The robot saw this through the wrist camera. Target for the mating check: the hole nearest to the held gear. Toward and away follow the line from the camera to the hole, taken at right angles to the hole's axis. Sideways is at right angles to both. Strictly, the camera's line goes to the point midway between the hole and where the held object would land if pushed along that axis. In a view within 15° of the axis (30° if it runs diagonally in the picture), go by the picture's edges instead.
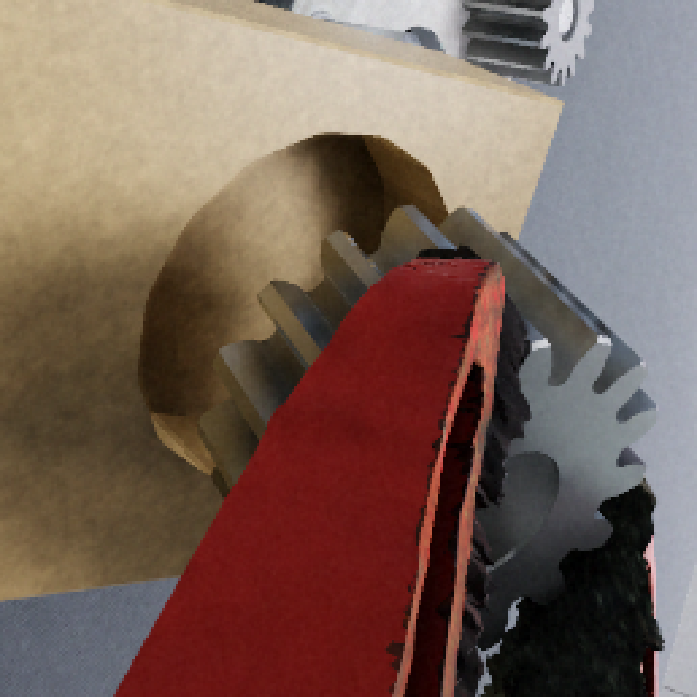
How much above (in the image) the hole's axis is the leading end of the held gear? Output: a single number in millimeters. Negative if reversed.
-0.6
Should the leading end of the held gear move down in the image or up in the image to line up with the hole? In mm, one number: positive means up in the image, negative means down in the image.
0.6
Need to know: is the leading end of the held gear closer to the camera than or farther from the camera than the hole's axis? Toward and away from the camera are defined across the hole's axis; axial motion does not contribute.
farther
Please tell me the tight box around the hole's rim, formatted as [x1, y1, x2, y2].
[138, 134, 452, 478]
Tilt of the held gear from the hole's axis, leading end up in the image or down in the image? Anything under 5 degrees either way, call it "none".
up
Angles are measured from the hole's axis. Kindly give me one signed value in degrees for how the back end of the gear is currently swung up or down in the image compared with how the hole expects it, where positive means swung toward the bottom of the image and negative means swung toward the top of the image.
+10.6°
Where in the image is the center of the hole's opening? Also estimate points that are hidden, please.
[311, 307]
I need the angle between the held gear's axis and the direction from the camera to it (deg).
51.0 degrees
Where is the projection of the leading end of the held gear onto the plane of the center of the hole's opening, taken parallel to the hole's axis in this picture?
[328, 327]
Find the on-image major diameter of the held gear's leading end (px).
381 px
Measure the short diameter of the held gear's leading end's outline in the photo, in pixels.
237 px
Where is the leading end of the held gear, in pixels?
[373, 362]
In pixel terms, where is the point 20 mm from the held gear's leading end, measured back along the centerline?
[469, 482]
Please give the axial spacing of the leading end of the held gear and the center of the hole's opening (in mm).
9.3 mm
